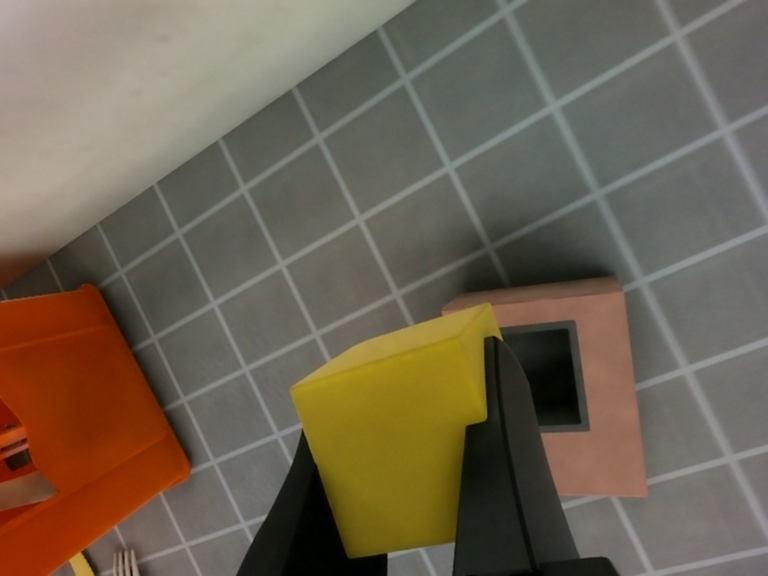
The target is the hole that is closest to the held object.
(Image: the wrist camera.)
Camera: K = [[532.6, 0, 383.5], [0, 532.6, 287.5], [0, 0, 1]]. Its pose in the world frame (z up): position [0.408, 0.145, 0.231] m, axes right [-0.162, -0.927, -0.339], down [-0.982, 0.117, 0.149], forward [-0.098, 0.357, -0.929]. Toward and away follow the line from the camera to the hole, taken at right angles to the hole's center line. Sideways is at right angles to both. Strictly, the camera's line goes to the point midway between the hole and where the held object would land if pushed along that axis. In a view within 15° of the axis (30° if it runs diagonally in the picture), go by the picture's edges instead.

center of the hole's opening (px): (523, 380)
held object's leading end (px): (444, 392)
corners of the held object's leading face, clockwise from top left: (357, 341), (490, 301), (540, 447), (403, 473)
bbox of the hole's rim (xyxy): [469, 328, 581, 427]
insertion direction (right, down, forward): [0.34, -0.15, 0.93]
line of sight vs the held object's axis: 24 degrees
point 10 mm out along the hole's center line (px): (520, 389)
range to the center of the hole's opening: 20.4 cm
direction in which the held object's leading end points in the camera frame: [0.35, -0.15, 0.93]
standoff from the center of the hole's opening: 75.3 mm
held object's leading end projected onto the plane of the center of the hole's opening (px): (492, 324)
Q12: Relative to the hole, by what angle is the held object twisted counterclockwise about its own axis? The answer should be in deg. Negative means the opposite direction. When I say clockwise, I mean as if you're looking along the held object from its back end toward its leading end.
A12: 11
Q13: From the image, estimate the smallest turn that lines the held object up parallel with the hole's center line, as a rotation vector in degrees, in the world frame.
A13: [0, 0, 0]
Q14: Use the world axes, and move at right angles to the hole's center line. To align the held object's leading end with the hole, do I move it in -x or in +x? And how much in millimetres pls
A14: -x, 21.8 mm
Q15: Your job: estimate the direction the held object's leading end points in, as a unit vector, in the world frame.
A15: [0.00, -0.01, -1.00]
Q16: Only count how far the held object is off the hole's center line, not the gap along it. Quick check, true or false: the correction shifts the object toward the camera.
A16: False
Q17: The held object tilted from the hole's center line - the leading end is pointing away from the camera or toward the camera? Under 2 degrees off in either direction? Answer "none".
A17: none
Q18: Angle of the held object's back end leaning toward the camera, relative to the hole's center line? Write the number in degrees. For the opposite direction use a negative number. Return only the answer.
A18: 0
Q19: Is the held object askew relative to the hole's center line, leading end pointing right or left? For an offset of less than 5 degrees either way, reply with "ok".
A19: ok
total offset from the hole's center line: 23.3 mm
